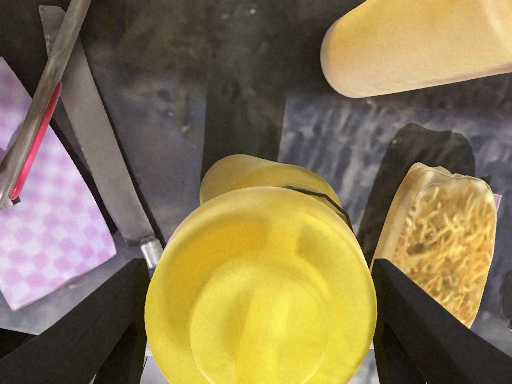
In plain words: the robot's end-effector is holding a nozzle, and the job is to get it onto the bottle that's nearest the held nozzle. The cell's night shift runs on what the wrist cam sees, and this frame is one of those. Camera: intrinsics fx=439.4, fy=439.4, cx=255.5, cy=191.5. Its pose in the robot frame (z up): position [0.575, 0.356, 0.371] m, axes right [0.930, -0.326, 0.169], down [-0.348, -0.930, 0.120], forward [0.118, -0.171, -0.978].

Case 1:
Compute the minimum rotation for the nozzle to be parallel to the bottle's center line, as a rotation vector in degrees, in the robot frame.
[-5, 14, 0]
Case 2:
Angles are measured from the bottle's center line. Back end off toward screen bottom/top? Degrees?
Toward screen bottom, 10°
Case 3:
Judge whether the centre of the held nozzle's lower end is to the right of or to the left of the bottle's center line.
left
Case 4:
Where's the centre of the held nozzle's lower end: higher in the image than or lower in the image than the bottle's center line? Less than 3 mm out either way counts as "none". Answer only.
higher
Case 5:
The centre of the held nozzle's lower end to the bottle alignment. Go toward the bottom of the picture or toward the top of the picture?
down
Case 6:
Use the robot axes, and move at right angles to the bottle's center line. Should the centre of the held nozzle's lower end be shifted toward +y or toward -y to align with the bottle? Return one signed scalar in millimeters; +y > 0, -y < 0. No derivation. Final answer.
-15.4
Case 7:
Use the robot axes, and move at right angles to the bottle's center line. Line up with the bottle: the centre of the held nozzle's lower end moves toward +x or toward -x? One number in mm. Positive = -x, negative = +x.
-23.7
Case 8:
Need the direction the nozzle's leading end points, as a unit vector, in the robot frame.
[0.24, 0.09, -0.97]
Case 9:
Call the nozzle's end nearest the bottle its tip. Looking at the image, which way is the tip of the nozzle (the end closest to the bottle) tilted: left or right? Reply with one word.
right
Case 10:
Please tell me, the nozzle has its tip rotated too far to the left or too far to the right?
Too far to the right.
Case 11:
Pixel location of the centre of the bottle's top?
(299, 249)
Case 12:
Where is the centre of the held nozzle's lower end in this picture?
(260, 289)
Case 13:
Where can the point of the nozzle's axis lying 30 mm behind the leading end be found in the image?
(258, 366)
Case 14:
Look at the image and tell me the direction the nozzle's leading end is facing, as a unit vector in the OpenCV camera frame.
[0.03, -0.29, 0.96]
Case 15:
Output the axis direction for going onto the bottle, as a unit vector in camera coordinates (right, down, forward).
[-0.17, -0.12, 0.98]
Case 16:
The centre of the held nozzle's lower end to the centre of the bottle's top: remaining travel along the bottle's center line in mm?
62.7 mm
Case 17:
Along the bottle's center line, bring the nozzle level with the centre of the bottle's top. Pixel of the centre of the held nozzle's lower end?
(232, 236)
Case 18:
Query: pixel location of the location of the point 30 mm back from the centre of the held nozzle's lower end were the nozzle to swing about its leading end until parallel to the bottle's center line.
(288, 341)
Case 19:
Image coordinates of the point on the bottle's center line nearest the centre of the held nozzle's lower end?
(360, 307)
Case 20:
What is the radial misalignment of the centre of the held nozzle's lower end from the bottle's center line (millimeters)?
28.2 mm
